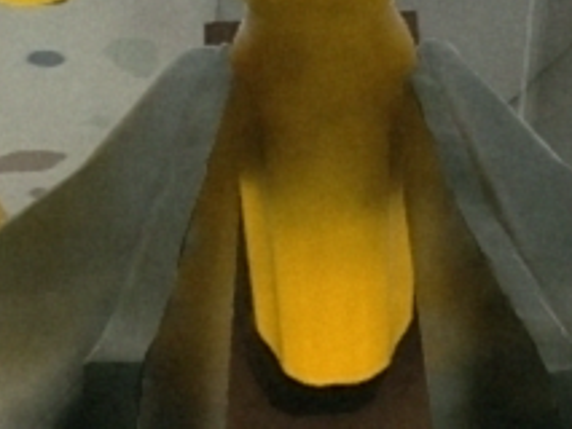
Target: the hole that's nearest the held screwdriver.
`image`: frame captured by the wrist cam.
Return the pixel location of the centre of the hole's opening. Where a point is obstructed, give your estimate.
[320, 337]
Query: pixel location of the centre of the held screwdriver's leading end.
[334, 321]
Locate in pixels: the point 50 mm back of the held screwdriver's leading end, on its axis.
[322, 42]
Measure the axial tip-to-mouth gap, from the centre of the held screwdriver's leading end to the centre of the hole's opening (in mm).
4.1 mm
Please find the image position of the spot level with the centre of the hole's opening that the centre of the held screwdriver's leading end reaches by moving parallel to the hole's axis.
[335, 334]
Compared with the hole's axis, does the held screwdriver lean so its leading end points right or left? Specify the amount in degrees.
Left, 0.6°
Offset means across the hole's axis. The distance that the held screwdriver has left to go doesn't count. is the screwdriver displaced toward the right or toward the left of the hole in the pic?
toward the right
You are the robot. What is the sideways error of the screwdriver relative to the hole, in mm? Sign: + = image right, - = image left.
+1.8 mm
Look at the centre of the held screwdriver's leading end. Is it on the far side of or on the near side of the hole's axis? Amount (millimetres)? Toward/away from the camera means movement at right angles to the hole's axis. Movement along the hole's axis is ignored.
Far side, 0.1 mm
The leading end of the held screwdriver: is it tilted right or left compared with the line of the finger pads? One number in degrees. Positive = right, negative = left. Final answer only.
0.0
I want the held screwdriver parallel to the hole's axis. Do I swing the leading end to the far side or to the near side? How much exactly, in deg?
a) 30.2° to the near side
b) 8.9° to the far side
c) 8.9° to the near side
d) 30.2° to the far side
b
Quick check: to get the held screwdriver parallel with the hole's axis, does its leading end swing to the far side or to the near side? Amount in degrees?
Far side, 8.9°
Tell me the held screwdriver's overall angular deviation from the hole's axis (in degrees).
8.9°
